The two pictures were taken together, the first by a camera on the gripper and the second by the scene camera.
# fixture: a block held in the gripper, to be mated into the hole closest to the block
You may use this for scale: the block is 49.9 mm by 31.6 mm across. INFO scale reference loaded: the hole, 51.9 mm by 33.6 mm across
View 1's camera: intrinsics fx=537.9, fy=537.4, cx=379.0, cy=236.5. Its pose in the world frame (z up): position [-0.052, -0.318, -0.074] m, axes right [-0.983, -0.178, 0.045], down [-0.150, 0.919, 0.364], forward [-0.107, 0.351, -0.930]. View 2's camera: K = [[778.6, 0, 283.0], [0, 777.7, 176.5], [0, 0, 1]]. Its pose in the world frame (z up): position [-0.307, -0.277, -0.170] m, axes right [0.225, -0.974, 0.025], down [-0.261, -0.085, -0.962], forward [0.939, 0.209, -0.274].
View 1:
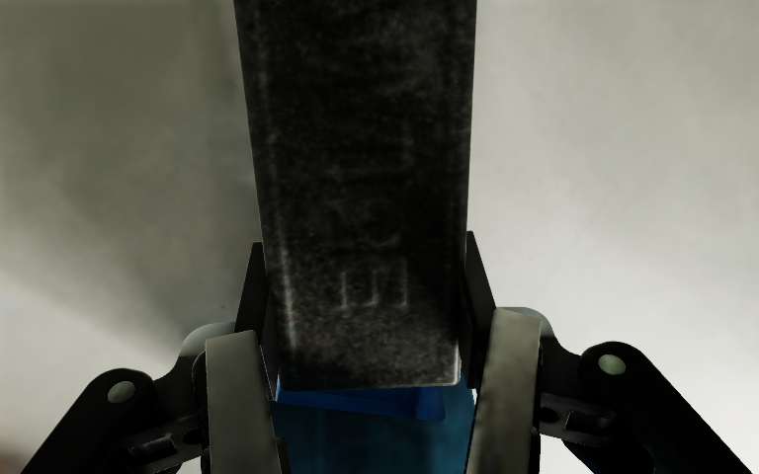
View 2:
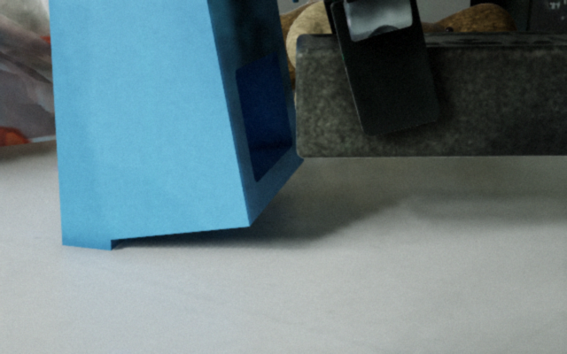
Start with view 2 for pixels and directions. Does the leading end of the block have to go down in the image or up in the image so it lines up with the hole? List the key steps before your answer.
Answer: Leading end at [296, 91], hole at [267, 112]
Gap along the axis ≈ 10.7 mm
Pushed straight in, it lands at [263, 96]
Its miss has a component of 16.0 px up in the image
Scale that way ≈ 3.17 px/mm
Offset = 16.0 / 3.17 = 5.0 mm
=> down
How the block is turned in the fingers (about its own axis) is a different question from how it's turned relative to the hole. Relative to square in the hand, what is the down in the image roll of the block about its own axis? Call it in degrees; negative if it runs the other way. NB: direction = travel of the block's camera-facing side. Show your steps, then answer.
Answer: Across its leading end, its midline runs from [295, 41] to [296, 140]
Square in the fingers, that would run from [295, 41] to [296, 140]
So it's rolled about 0°
=> 0
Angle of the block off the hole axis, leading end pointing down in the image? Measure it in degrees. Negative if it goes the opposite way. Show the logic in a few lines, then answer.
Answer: Leading end at [296, 91]
50 mm back along its center line: [457, 89]
If it were straight, that would be at [459, 68]
The difference has a component of 20.9 px down in the image
At about 3.31 px/mm, that's 20.9 / 3.31 = 6.3 mm
Its back end leans asin(6.3 / 50) = 7° that way, so its leading end points up in the image
=> -7
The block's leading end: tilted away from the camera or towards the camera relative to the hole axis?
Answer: towards
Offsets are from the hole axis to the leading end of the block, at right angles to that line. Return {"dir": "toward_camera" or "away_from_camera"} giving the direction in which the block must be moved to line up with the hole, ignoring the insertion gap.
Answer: {"dir": "away_from_camera"}
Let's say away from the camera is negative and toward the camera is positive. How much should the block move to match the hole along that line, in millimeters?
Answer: -1.4 mm
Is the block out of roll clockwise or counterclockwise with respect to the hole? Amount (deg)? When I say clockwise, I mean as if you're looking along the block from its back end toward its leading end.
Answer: counterclockwise, 1°
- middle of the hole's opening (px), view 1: [361, 369]
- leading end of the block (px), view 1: [369, 358]
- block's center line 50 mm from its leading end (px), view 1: [363, 201]
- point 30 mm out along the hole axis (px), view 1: [378, 297]
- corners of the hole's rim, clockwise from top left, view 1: [287, 323], [435, 343], [446, 422], [271, 402]
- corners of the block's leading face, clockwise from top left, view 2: [296, 34], [297, 124], [296, 159], [295, 50]
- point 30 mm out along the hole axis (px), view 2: [360, 99]
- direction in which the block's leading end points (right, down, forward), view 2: [-1.00, 0.01, 0.03]
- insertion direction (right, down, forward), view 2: [-0.96, 0.11, 0.26]
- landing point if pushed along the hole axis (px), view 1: [363, 382]
